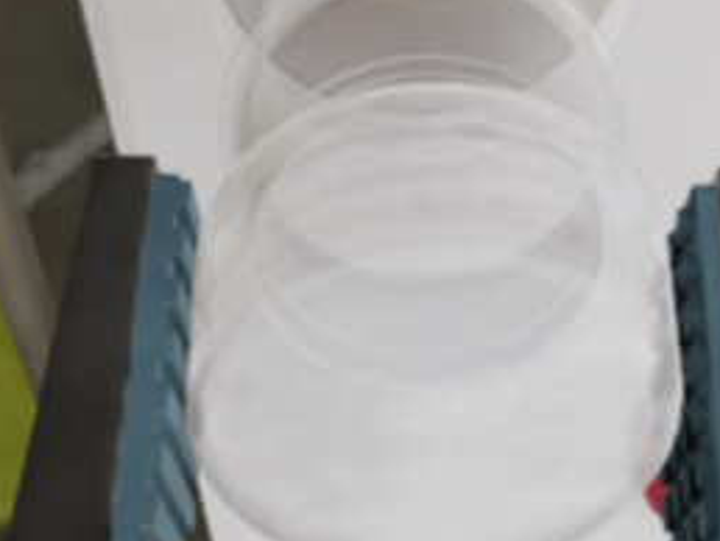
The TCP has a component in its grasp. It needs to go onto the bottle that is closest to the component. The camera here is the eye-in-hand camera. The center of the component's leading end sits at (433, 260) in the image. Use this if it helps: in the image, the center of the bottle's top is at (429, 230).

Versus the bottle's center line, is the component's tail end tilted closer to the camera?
No
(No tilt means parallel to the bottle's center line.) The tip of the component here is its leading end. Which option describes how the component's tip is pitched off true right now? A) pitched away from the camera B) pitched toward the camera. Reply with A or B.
B
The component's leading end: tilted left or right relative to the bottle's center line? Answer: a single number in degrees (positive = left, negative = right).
0.4
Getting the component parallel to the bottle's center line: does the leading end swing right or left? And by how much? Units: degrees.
Right, 0.4 degrees
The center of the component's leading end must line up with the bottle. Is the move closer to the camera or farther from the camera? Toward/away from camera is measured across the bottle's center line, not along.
Closer
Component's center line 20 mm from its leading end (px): (439, 432)
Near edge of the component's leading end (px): (431, 72)
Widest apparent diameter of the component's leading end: 467 px
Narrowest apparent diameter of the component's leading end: 344 px
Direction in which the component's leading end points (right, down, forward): [-0.09, -0.58, 0.81]
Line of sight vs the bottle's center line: 36.8 degrees
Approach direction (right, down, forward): [-0.08, -0.50, 0.86]
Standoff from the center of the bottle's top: 3.7 mm
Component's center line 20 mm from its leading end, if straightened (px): (436, 417)
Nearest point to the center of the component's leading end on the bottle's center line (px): (429, 255)
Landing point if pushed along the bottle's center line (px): (433, 236)
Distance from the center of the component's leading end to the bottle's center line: 0.7 mm
